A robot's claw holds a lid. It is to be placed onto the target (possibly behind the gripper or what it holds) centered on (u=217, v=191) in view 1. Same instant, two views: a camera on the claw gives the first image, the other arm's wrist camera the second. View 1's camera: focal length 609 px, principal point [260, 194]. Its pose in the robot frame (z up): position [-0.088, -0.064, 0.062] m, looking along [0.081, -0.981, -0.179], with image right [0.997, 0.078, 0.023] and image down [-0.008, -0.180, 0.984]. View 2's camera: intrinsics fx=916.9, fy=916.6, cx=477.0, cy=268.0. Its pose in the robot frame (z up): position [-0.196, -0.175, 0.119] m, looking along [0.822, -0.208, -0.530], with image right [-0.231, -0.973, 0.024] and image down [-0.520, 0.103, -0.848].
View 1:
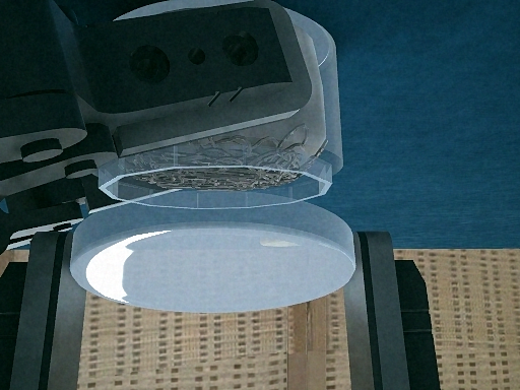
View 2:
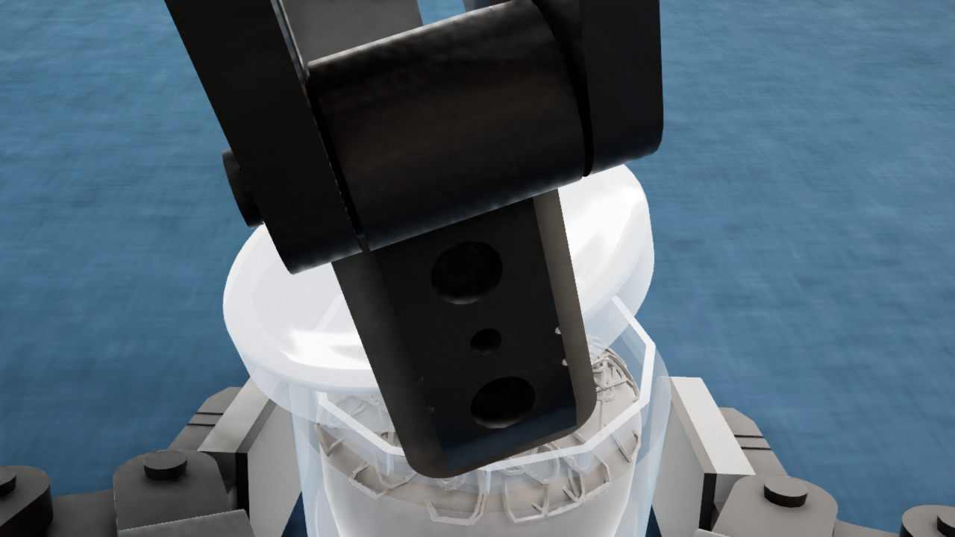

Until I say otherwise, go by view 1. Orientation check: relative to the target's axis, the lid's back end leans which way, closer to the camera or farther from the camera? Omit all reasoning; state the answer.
closer

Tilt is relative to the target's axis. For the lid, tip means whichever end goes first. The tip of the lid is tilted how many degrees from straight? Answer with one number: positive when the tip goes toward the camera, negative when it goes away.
-14°

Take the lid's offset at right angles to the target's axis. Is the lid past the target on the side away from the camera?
No

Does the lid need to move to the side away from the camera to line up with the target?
Yes
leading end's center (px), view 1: [215, 248]
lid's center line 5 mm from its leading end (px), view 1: [215, 270]
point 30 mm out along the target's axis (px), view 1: [218, 322]
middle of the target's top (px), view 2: [480, 345]
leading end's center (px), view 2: [442, 275]
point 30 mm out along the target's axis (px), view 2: [486, 168]
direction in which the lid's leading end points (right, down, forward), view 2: [0.22, 0.79, 0.58]
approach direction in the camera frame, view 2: [-0.02, 0.85, 0.53]
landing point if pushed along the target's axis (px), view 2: [441, 352]
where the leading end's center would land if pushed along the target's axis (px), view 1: [214, 186]
